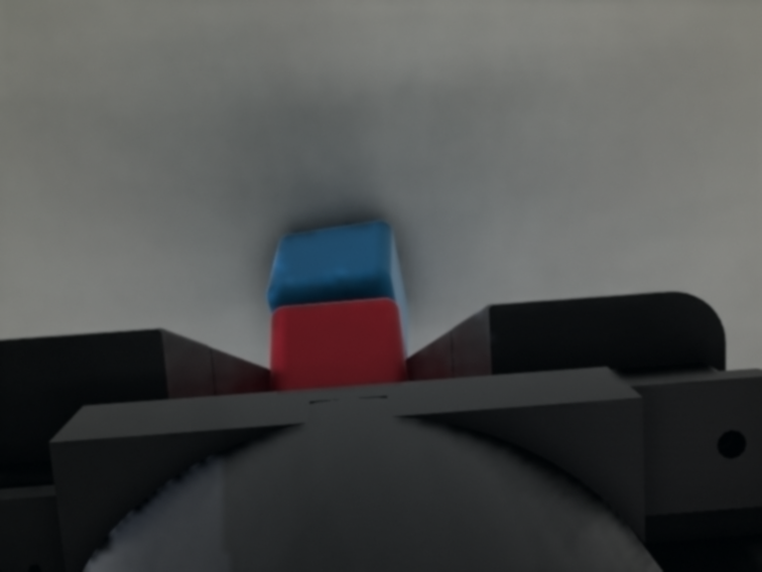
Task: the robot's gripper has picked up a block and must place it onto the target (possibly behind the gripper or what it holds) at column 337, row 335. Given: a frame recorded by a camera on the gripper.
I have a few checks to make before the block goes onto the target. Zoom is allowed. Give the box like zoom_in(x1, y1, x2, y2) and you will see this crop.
zoom_in(230, 200, 500, 470)
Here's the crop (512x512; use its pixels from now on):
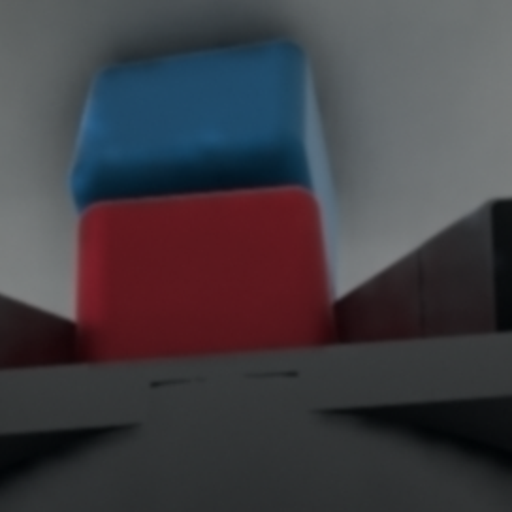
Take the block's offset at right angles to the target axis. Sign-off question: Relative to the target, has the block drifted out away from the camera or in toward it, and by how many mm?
In toward the camera, 1.8 mm
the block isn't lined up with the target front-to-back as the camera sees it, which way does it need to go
back, away from the camera
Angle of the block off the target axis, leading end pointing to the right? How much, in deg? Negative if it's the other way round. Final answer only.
-7
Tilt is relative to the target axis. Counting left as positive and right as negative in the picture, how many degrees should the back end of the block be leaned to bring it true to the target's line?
7°
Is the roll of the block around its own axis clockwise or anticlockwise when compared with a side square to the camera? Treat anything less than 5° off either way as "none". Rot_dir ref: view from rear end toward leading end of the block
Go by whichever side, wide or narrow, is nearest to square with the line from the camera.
none
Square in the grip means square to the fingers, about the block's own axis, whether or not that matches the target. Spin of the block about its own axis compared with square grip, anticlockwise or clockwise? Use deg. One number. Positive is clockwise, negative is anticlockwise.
-1
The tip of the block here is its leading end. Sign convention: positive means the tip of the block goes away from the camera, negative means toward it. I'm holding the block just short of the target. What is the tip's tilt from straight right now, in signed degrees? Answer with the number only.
-10
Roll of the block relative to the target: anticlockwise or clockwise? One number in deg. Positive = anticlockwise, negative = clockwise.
-8
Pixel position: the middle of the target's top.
[204, 257]
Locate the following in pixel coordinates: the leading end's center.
[206, 273]
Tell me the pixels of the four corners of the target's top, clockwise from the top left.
[66, 180], [296, 146], [335, 331], [118, 359]
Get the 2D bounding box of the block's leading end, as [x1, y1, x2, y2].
[78, 175, 322, 362]
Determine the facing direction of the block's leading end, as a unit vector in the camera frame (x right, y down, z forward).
[-0.07, -0.66, 0.74]
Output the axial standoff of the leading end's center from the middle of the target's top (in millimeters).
5.5 mm
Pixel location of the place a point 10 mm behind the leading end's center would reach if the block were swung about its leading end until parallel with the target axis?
[200, 329]
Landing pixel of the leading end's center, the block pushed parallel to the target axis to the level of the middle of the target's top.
[209, 244]
